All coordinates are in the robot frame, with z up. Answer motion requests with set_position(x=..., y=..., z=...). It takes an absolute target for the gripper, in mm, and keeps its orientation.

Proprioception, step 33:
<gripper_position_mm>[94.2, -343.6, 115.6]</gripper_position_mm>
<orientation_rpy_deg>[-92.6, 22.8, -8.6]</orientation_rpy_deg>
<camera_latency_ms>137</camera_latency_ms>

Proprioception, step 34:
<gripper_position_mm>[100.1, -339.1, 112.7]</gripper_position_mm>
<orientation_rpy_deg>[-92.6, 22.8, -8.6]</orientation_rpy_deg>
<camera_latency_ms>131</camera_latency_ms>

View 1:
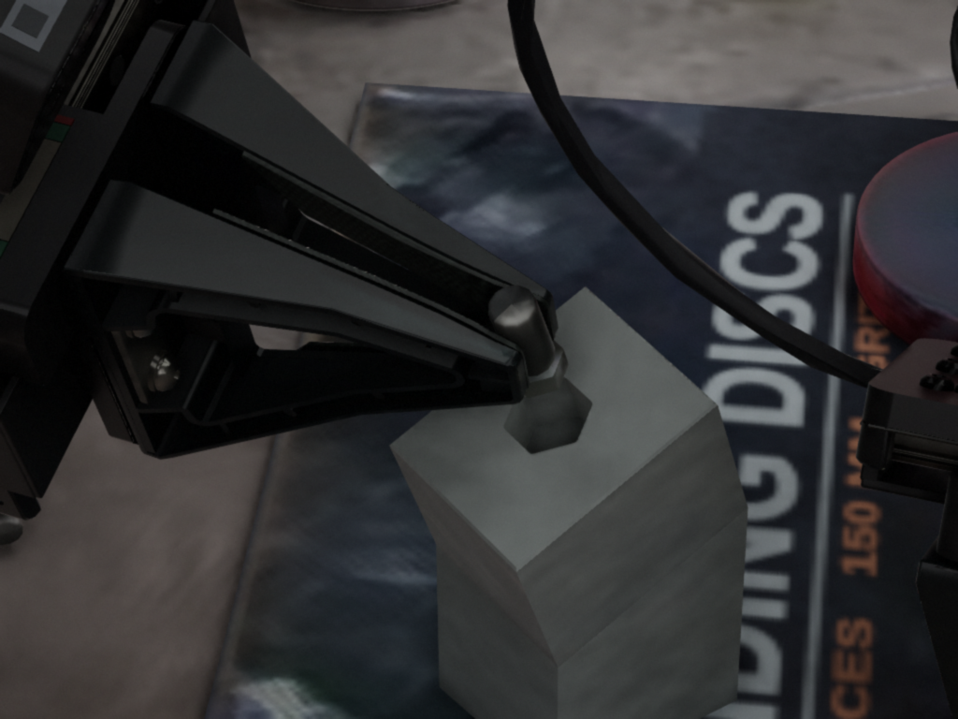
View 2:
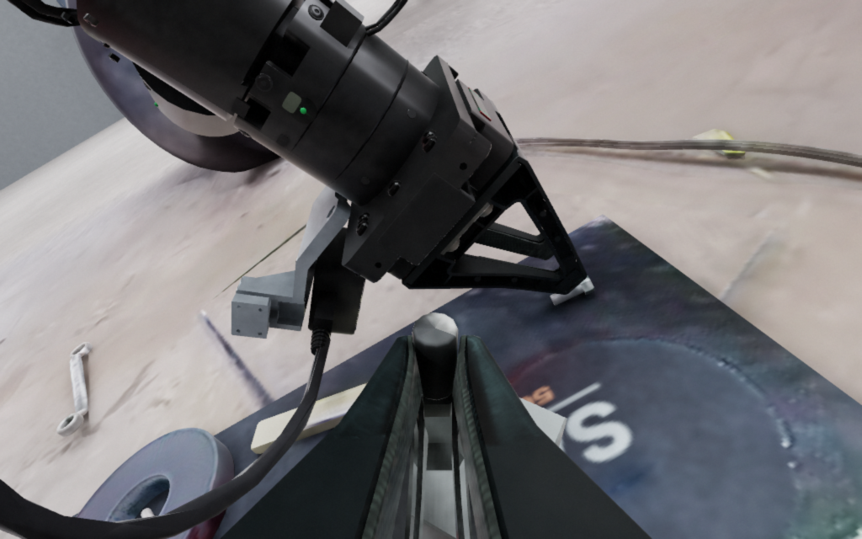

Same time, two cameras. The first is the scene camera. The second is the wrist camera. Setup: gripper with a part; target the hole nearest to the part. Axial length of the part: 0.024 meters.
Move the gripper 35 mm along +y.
set_position(x=100.1, y=-304.1, z=112.7)
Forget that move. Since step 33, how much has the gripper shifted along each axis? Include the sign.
[5.9, 4.5, -2.9]
